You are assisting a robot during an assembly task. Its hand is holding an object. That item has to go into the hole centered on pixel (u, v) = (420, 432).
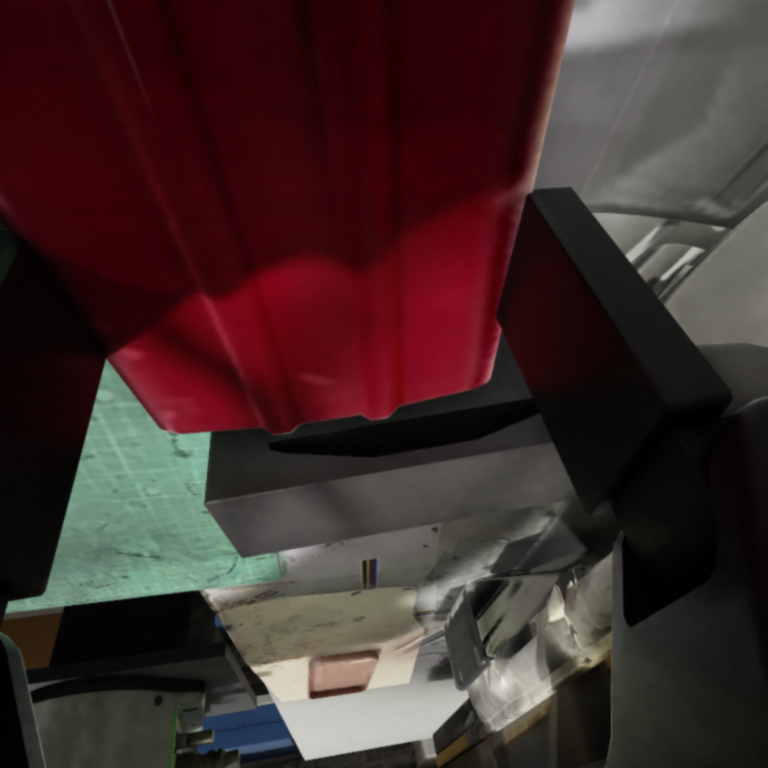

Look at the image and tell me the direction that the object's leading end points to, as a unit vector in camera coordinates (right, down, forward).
[0.04, 0.59, 0.81]

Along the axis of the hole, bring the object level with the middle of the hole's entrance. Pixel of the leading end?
(339, 452)

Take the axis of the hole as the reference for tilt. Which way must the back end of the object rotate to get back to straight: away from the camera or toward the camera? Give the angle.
Away from the camera, 6°

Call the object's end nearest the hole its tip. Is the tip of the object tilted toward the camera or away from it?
away

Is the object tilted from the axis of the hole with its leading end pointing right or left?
Left

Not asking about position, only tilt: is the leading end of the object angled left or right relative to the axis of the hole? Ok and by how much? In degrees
2 degrees left

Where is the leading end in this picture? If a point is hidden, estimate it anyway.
(330, 415)

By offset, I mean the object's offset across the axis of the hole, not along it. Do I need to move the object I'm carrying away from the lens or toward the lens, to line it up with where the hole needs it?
I need to move it away from the lens.

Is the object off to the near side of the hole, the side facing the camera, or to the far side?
near

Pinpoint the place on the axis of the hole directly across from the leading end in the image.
(419, 394)

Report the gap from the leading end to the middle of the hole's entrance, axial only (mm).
12.4

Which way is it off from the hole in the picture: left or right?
Left
